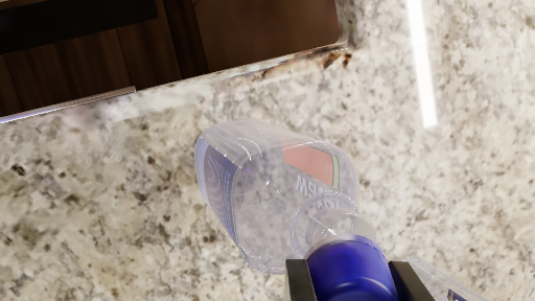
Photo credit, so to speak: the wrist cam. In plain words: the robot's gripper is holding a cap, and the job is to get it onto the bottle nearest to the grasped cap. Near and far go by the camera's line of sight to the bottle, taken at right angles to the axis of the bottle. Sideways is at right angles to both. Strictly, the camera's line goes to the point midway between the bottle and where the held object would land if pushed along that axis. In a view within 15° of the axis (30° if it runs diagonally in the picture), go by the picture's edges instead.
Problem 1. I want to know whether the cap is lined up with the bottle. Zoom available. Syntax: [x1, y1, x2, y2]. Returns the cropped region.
[240, 141, 400, 301]
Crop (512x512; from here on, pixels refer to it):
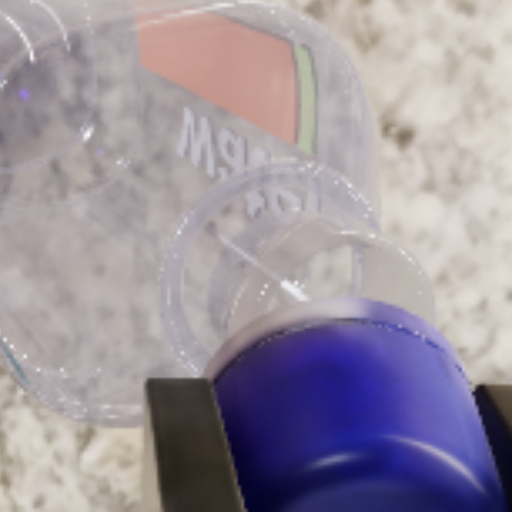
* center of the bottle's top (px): [343, 333]
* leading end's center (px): [330, 406]
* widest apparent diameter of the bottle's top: 210 px
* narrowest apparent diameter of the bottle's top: 179 px
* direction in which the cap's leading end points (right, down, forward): [0.00, -0.45, 0.89]
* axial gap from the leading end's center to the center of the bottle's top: 10 mm
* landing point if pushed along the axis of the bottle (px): [291, 372]
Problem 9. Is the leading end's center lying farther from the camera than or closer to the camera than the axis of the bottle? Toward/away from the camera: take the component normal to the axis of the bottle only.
closer
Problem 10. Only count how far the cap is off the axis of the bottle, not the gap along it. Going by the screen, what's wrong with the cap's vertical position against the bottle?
It's low
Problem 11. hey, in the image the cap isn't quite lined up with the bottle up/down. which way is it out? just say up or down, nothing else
down
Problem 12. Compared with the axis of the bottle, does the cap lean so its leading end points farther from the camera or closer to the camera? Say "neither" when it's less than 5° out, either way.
neither
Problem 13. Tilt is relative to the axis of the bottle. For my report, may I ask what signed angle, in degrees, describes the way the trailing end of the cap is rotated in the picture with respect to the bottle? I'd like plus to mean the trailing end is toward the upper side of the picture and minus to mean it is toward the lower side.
-25°
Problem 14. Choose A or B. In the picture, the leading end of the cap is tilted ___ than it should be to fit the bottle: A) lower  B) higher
B
